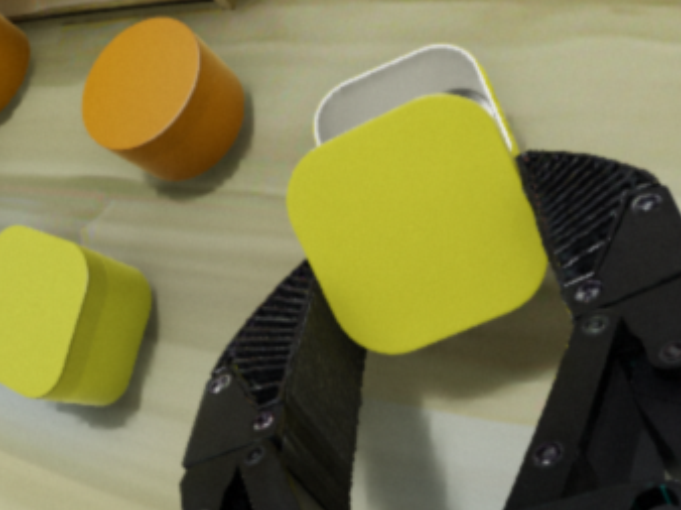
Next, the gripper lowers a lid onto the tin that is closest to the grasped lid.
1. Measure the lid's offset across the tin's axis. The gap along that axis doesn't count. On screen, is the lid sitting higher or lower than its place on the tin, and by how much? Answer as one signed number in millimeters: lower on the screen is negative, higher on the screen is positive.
-30.2 mm
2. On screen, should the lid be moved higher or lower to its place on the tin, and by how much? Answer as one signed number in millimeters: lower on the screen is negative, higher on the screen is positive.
+30.2 mm
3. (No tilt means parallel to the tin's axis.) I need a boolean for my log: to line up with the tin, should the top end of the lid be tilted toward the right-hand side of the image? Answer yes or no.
no
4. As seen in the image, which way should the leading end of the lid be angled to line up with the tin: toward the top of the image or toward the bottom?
bottom
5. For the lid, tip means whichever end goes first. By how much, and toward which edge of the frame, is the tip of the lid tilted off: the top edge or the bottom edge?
24.8° toward the top edge
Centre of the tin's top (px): (408, 137)
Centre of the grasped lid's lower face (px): (421, 221)
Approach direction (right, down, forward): [0.26, 0.28, 0.93]
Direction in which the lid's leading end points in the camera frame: [0.17, -0.15, 0.97]
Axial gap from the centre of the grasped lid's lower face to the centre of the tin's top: 15.1 mm
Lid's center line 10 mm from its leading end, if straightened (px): (410, 210)
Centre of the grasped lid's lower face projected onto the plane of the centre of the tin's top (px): (436, 237)
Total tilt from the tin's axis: 25.1°
